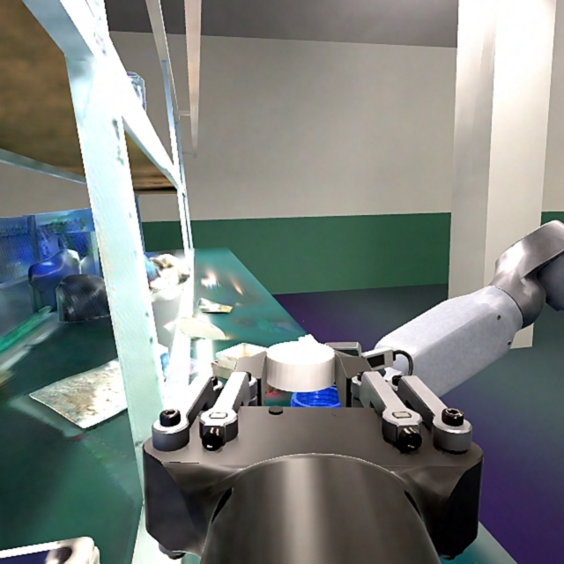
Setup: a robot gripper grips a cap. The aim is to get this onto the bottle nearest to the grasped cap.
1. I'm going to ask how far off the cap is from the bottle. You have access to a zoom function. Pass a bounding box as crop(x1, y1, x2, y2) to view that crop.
crop(190, 280, 370, 460)
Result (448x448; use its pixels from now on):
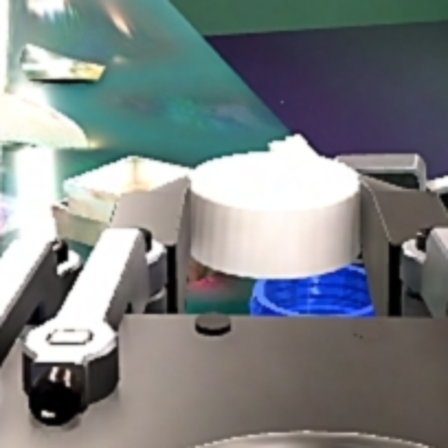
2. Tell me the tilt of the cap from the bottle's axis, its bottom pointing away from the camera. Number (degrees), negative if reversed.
-1
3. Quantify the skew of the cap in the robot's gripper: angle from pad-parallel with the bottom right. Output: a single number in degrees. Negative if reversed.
0
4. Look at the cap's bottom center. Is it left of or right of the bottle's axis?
Left
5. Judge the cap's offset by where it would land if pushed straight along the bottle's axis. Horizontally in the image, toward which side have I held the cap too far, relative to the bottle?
The left.
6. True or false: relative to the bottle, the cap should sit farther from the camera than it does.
True
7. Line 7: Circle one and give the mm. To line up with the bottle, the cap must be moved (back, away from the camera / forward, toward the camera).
Back, away from the camera, 9.3 mm
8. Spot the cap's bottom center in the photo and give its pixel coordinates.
x=274, y=245
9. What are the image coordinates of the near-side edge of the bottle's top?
x=323, y=319
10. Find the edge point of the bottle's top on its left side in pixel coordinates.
x=252, y=288
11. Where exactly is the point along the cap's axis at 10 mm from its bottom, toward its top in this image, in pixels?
x=274, y=199
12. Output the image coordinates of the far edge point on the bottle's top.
x=319, y=261
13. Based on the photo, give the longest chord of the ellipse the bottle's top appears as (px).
137
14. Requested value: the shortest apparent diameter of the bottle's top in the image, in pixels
58
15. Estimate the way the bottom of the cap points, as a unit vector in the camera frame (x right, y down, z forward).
[0.00, 0.99, 0.15]
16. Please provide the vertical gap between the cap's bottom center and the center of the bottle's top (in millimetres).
14.0
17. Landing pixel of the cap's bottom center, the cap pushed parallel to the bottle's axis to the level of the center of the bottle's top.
x=275, y=307
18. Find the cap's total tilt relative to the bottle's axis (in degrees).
2
